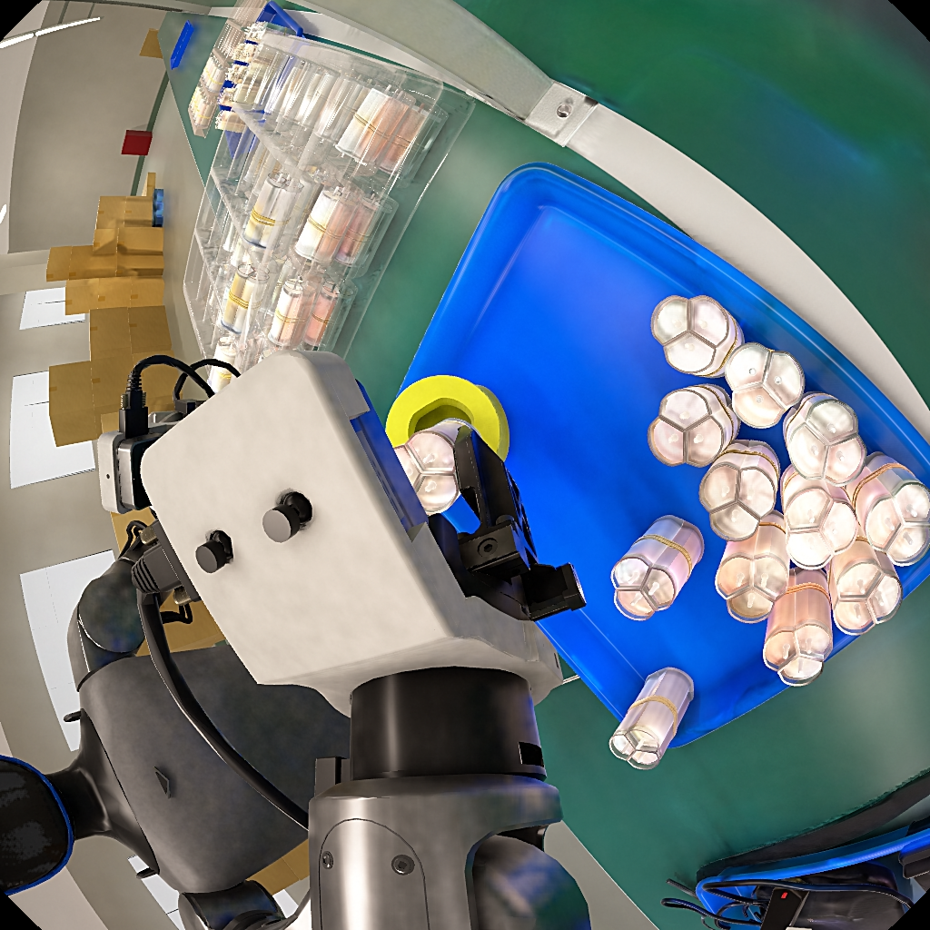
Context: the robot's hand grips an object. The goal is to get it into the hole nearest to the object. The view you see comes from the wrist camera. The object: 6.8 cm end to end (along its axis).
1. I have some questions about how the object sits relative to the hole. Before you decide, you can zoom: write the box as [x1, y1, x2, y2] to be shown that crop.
[360, 390, 540, 570]
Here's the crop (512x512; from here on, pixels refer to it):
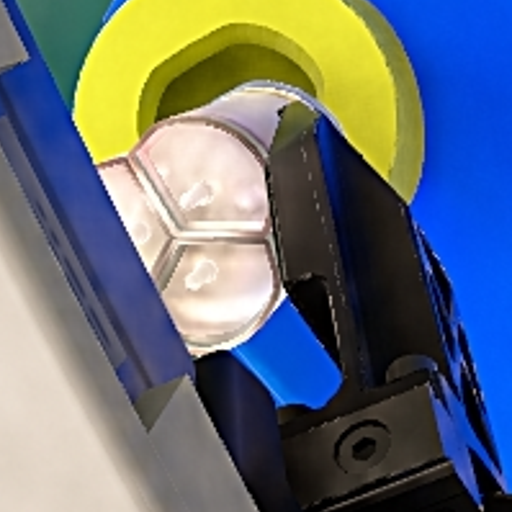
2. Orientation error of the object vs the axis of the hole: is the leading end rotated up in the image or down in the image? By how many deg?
up, 7°
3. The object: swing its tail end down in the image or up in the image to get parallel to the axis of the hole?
up
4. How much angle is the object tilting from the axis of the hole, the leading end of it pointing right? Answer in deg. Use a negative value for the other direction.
+10
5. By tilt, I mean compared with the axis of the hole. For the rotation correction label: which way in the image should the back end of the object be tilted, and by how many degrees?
Right, 10°
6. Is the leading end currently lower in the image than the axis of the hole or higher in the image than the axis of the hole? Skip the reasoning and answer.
lower
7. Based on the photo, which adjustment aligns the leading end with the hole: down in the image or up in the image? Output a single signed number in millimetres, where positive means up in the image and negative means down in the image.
+11.9
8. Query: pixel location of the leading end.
(258, 180)
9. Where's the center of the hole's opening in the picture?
(235, 120)
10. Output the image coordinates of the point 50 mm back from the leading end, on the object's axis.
(197, 221)
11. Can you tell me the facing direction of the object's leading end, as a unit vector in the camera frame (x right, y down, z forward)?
[0.16, -0.15, 0.98]
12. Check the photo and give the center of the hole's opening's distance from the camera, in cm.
24.5 cm
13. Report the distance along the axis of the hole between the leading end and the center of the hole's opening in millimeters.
Hard to tell when looking along the axis: about 0 to 25 mm. A look from the side would settle it.
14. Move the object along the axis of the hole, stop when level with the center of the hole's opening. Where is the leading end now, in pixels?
(259, 180)
